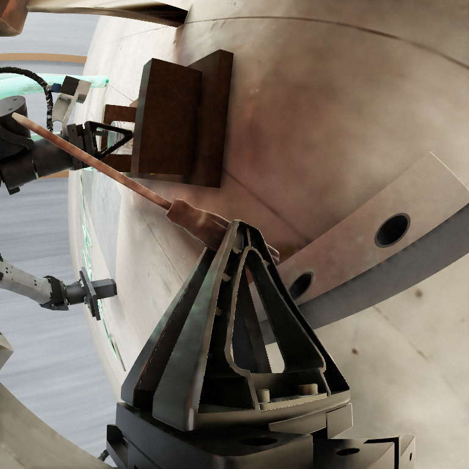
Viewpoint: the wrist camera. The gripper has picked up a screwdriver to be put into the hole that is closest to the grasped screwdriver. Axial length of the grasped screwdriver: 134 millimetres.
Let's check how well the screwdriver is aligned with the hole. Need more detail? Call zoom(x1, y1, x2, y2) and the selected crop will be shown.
zoom(130, 170, 320, 360)
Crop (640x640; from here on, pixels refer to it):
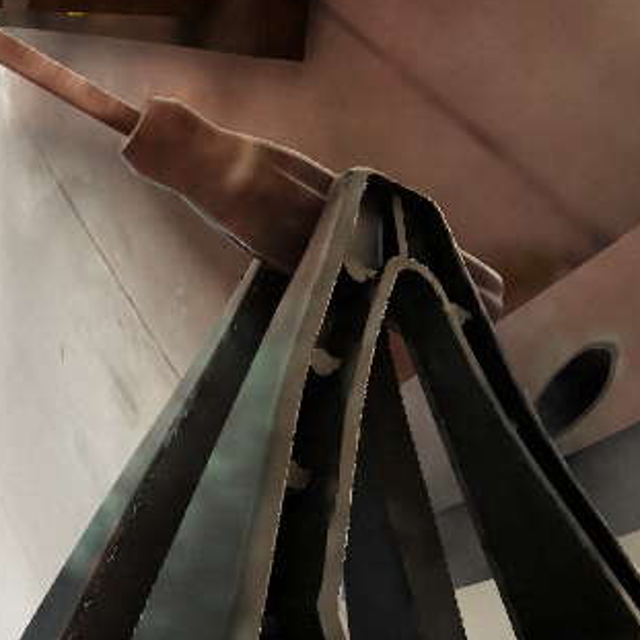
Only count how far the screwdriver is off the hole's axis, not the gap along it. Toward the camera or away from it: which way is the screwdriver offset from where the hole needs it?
Away
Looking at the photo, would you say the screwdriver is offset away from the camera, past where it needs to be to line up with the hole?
Yes
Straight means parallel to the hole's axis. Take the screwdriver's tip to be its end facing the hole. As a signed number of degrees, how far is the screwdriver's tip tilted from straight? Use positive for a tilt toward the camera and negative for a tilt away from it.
-19°
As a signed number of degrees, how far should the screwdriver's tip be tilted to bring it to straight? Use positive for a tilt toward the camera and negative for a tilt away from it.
+19°
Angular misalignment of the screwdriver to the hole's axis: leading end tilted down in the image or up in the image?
up
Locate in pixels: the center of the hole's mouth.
x=572, y=389
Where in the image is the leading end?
x=478, y=319
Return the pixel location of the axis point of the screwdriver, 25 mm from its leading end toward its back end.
x=339, y=241
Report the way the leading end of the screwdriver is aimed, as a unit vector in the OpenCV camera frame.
[0.78, 0.46, 0.42]
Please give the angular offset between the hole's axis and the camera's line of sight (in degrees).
64
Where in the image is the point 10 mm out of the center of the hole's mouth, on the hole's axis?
x=522, y=348
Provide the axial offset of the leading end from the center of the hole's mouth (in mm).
16
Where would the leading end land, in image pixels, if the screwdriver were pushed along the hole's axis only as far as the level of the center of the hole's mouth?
x=554, y=383
